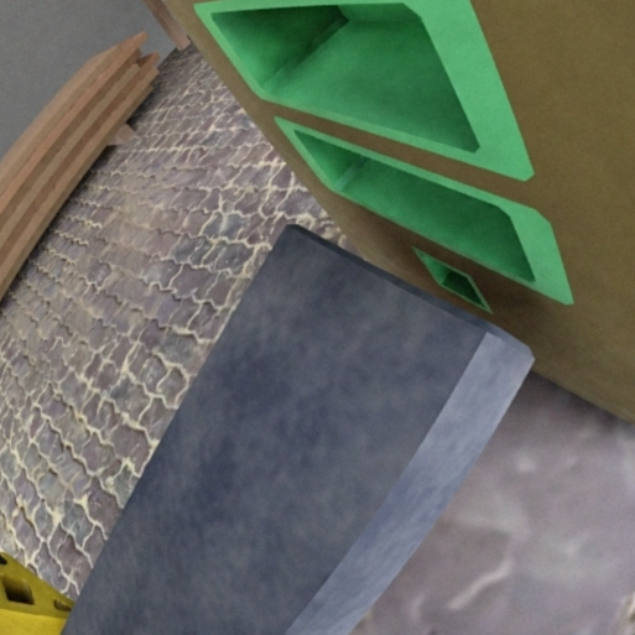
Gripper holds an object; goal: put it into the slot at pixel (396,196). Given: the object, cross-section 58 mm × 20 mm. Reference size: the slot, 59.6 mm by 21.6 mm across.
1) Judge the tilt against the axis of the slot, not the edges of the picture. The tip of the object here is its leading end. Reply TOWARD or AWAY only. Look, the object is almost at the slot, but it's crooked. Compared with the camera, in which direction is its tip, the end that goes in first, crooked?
TOWARD
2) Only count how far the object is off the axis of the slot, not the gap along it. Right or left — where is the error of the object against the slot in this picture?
Right
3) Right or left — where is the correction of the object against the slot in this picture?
Left
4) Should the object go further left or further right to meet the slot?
left
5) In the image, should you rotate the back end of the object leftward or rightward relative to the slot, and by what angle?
Leftward, 10°
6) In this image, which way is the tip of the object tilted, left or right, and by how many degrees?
Left, 10 degrees
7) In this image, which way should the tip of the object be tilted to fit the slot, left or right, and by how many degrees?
Right, 10 degrees
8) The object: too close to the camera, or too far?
Too far
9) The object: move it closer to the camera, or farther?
Closer
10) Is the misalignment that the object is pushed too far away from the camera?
Yes
